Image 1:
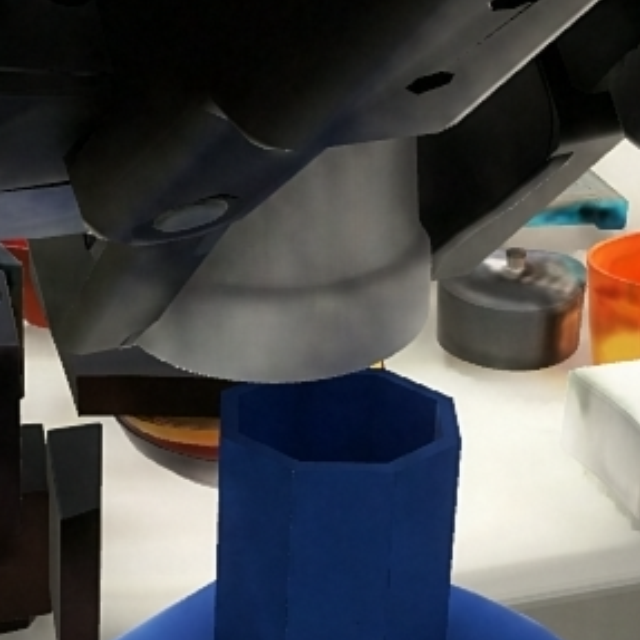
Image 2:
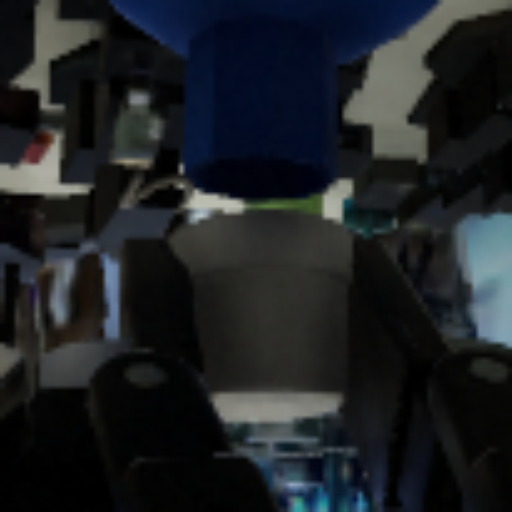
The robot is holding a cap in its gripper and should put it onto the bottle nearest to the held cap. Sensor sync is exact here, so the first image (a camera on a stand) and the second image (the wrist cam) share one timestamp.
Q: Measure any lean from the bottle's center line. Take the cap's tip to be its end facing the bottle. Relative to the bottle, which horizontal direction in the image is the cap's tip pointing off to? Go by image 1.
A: Right
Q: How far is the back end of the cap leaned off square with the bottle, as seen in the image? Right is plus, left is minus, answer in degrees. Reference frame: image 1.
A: -2°
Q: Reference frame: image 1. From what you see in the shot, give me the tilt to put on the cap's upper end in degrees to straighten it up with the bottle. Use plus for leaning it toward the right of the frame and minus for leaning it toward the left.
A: 2°
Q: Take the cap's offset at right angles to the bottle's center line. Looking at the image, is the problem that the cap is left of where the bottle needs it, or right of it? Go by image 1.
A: It's left of it.
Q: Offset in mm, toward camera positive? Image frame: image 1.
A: -8 mm
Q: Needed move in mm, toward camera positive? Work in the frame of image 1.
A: 8 mm
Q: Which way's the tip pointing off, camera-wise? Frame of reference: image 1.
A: Away from the camera.
